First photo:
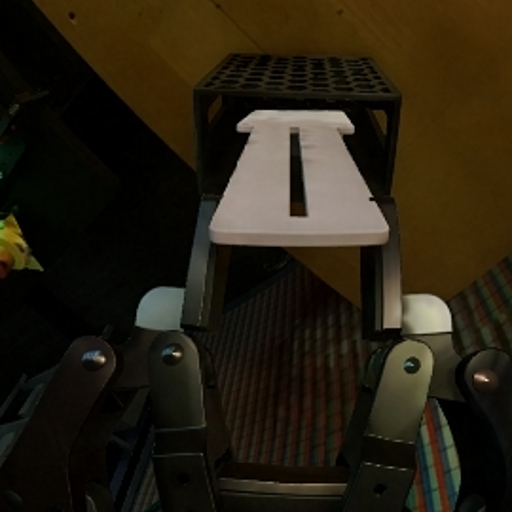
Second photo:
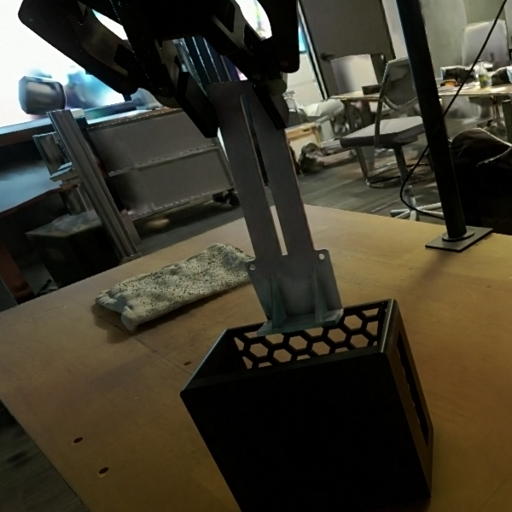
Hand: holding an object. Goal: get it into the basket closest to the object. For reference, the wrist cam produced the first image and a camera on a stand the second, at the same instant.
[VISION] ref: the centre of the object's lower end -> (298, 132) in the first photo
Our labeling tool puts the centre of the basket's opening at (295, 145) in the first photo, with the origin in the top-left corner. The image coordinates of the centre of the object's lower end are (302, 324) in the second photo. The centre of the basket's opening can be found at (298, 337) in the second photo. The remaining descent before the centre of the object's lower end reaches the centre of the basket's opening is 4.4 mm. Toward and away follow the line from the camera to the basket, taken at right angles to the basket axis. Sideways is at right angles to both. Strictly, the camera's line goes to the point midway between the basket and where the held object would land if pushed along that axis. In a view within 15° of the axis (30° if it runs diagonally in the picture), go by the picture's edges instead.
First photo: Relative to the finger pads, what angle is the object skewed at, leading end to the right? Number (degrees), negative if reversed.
-1
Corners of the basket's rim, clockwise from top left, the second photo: (227, 330), (388, 300), (379, 344), (192, 380)
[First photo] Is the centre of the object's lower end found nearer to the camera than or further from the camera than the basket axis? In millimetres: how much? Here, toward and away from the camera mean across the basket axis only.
Nearer, 10.6 mm
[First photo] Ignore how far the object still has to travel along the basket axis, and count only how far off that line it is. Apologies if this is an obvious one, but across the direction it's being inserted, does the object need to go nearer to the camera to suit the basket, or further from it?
further
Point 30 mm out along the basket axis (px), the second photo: (284, 300)
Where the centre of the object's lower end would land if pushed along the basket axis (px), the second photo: (304, 329)
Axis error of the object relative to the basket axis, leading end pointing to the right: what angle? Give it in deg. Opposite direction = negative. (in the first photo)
-2
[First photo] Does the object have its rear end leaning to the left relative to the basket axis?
No
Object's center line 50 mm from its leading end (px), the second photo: (286, 258)
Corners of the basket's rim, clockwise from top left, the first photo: (199, 94), (394, 100), (385, 190), (203, 183)
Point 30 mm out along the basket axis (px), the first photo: (293, 165)
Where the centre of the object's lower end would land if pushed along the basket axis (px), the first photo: (299, 130)
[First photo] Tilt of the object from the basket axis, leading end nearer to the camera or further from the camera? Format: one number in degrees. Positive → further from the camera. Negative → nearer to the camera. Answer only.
10
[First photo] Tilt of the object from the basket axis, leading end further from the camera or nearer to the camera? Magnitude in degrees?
Further, 10 deg
